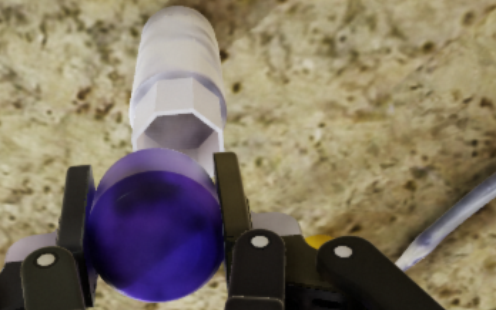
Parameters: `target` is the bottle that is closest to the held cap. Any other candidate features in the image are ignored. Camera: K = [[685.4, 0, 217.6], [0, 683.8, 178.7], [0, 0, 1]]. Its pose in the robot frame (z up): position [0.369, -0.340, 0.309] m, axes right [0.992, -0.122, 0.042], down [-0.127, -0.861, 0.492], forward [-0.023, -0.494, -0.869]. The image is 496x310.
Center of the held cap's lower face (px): [156, 206]
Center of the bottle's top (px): [178, 151]
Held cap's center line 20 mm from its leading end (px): [155, 229]
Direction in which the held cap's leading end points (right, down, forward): [-0.06, -0.28, 0.96]
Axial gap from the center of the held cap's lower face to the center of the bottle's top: 25.8 mm
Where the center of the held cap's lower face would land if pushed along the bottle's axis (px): [159, 164]
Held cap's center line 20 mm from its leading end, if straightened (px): [154, 245]
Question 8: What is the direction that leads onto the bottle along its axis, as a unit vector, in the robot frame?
[0.00, 0.00, -1.00]
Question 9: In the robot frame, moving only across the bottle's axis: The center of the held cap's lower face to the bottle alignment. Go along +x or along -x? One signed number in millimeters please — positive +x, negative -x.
6.9
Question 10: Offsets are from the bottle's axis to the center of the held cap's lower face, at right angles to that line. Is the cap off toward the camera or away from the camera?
away from the camera
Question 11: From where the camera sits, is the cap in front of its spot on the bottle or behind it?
behind
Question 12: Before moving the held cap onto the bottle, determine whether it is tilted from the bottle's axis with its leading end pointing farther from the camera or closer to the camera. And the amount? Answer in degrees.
14° farther
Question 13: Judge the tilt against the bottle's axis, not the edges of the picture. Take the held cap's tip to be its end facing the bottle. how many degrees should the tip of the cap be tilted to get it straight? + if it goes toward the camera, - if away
+14°
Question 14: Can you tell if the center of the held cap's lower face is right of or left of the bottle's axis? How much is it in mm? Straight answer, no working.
6.0 mm left
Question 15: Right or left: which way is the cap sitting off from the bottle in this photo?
left
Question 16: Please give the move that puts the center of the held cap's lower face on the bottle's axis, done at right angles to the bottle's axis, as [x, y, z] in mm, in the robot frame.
[6.9, 4.0, 0.0]
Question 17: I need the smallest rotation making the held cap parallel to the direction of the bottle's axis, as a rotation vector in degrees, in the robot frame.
[13, -3, 0]
